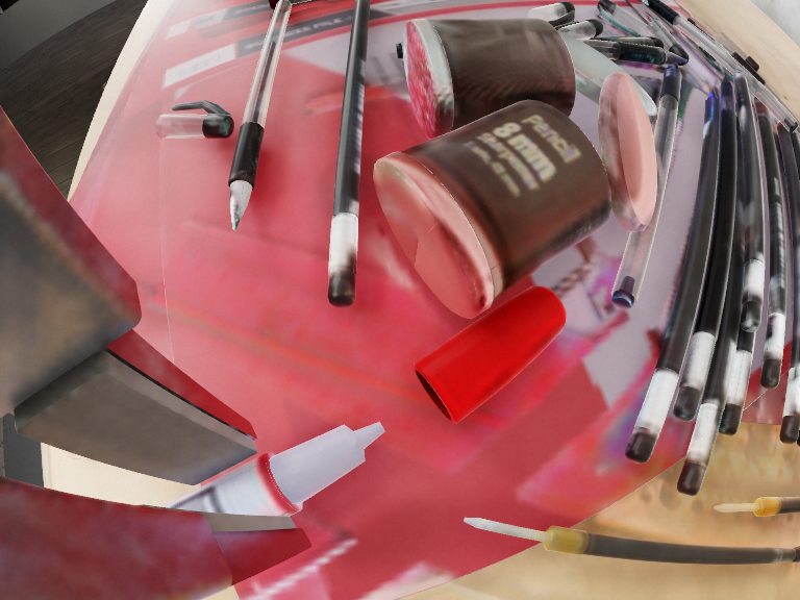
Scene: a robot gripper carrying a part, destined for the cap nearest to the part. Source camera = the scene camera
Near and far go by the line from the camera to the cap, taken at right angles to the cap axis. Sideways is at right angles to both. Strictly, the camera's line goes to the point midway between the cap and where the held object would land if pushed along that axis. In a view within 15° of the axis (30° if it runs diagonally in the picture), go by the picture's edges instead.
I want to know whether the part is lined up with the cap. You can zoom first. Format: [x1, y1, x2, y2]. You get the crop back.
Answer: [230, 250, 490, 510]
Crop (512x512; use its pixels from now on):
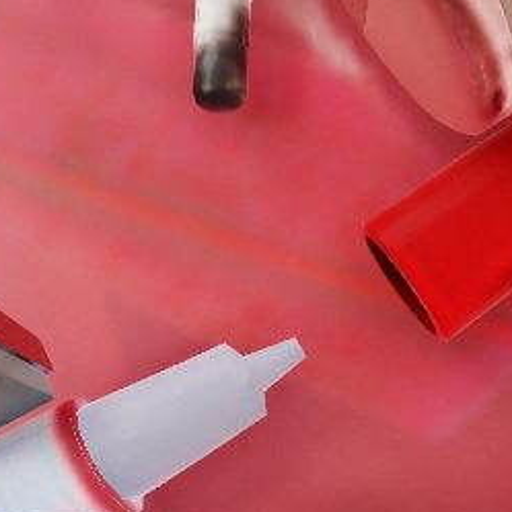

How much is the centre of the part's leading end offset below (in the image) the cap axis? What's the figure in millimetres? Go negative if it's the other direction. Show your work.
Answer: Leading end at (300, 347), cap at (400, 285)
Gap along the axis ≈ 12.8 mm
Pushed straight in, it lands at (398, 279)
Its miss has a component of 5.9 px up in the image
Scale that way ≈ 9.07 px/mm
Offset = 5.9 / 9.07 = 0.7 mm
Answer: -0.7

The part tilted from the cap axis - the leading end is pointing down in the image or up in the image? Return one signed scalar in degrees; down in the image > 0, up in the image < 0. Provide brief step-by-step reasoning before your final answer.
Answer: Leading end at (300, 347)
30 mm back along its center line: (64, 473)
If it were straight, that would be at (75, 489)
The difference has a component of 19.7 px up in the image
At about 9.08 px/mm, that's 19.7 / 9.08 = 2.2 mm
Its tail end leans asin(2.2 / 30) = 4° that way, so its leading end points down in the image
Answer: 4

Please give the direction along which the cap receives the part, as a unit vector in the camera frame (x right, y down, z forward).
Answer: [0.82, -0.54, 0.18]

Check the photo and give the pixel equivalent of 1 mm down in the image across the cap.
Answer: 9.0

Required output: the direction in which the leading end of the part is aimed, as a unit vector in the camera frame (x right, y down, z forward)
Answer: [0.86, -0.48, 0.17]
